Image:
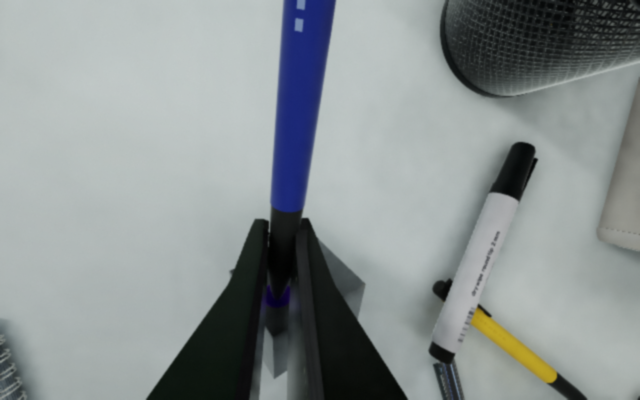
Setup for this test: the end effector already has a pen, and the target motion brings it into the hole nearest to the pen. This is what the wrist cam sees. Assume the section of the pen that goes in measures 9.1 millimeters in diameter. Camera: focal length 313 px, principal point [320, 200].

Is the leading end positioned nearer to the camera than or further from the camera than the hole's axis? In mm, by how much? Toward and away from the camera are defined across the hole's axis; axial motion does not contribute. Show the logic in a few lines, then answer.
Leading end at [277, 297], hole at [277, 294]
Gap along the axis ≈ 0.7 mm
Pushed straight in, it lands at [277, 298]
Its miss has a component of 3.5 px nearer to the camera
Scale that way ≈ 2.21 px/mm
Offset = 3.5 / 2.21 = 1.6 mm
So: nearer, 1.6 mm

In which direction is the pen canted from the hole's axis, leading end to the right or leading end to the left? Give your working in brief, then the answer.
Leading end at [277, 297]
50 mm back along its center line: [289, 181]
If it were straight, that would be at [275, 181]
The difference has a component of 14.6 px to the right
At about 3.6 px/mm, that's 14.6 / 3.6 = 4.1 mm
Its rear end leans asin(4.1 / 50) = 5° that way, so its leading end points to the left
So: left

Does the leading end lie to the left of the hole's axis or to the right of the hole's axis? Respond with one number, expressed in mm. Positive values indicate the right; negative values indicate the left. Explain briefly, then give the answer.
Leading end at [277, 297], hole at [277, 294]
Gap along the axis ≈ 0.7 mm
Pushed straight in, it lands at [277, 298]
Its miss has a component of 0.4 px to the left
Scale that way ≈ 2.71 px/mm
Offset = 0.4 / 2.71 = 0.1 mm
So: -0.1

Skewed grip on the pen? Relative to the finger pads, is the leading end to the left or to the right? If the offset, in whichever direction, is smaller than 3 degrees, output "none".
none

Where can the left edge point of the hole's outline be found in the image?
[263, 295]

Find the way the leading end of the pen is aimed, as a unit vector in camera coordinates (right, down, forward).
[-0.15, 0.82, 0.55]
